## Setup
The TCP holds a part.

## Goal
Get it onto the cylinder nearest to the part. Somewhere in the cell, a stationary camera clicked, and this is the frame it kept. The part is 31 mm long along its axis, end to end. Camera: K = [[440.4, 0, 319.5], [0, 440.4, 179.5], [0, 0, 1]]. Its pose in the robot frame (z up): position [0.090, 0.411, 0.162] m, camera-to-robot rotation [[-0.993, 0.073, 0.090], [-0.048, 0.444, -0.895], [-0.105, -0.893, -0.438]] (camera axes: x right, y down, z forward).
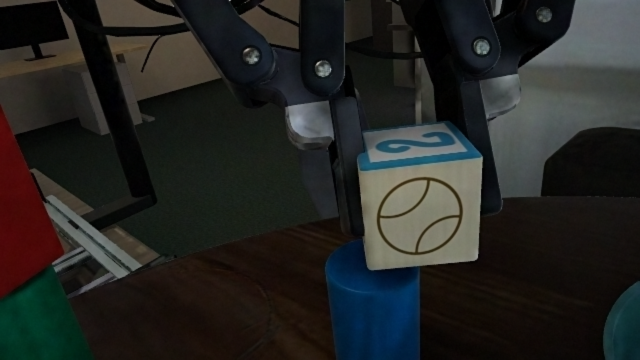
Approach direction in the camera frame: [0.11, 0.89, 0.44]
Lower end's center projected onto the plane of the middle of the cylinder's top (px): (413,260)
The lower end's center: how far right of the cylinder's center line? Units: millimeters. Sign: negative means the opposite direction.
12.9
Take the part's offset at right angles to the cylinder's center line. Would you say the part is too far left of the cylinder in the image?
No
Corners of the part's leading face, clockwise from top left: (358,218), (450,209), (480,262), (367,272)
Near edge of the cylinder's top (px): (370,294)
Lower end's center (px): (413,237)
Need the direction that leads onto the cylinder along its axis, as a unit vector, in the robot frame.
[0.00, 0.00, -1.00]
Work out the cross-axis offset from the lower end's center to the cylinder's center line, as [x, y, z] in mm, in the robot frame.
[12.9, 0.0, 0.0]
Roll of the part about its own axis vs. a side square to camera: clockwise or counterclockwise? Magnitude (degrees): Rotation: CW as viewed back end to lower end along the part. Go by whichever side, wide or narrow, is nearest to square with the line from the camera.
11 degrees counterclockwise
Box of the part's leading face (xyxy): [358, 209, 480, 272]
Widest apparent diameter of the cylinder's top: 94 px
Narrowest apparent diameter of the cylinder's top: 57 px
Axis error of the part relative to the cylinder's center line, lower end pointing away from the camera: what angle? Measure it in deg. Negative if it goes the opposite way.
-1
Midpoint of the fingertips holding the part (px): (419,224)
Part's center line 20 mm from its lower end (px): (411,178)
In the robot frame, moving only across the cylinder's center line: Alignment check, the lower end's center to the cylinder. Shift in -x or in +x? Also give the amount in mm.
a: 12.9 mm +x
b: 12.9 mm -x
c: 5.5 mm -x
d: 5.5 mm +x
a
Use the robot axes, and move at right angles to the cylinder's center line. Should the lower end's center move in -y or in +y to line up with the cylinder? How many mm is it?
0.0 mm
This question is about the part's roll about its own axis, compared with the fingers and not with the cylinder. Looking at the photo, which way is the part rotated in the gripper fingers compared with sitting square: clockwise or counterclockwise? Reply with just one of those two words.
clockwise
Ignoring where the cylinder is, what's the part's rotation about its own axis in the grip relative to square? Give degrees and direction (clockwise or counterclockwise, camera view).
7° clockwise
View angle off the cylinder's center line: 53 degrees
